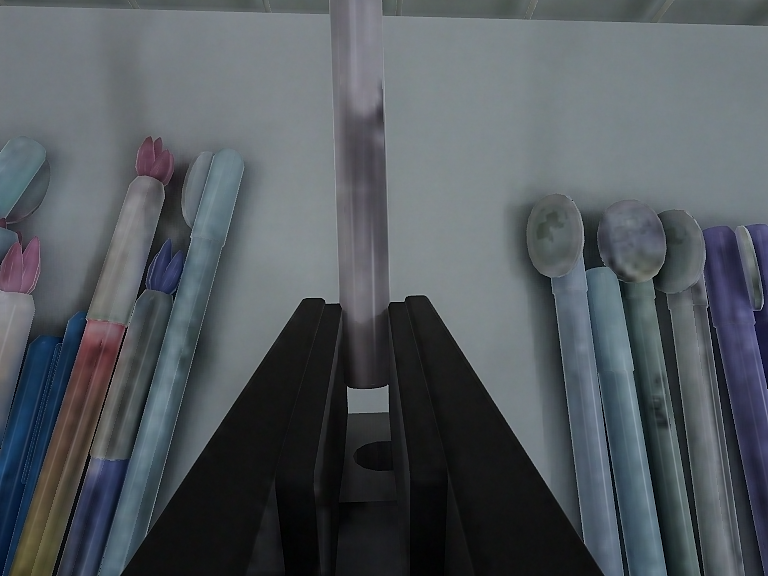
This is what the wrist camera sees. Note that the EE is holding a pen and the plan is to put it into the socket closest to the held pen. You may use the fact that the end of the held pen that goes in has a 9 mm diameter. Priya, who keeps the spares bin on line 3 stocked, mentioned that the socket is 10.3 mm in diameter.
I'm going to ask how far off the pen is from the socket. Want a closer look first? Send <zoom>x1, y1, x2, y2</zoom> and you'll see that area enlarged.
<zoom>180, 190, 520, 530</zoom>
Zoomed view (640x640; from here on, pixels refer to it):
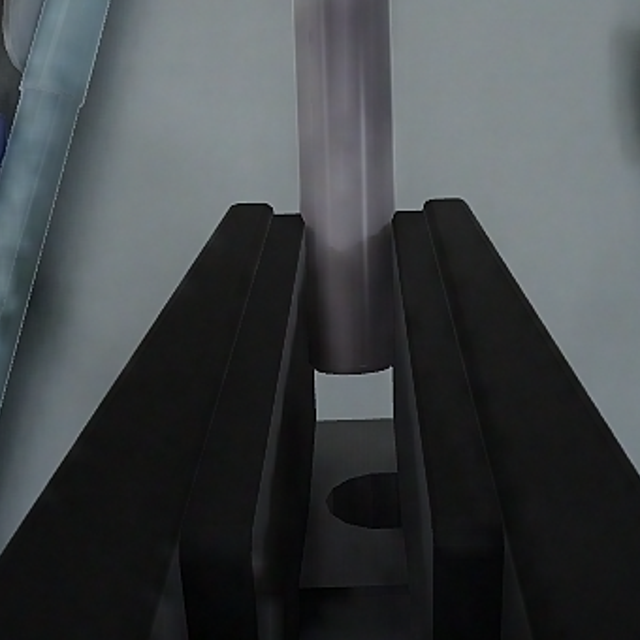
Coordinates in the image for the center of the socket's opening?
(384, 498)
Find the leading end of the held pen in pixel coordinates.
(353, 366)
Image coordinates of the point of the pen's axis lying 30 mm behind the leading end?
(342, 42)
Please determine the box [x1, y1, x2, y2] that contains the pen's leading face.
[305, 357, 400, 376]
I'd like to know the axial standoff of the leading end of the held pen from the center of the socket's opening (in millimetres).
10 mm
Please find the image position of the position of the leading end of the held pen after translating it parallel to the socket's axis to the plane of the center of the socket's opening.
(356, 475)
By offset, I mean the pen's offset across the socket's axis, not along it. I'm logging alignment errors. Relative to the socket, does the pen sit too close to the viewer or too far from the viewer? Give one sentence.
It sits too far from the viewer.
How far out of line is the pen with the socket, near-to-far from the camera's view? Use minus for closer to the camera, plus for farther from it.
+5 mm
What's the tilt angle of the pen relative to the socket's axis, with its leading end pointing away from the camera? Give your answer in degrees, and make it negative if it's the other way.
-6
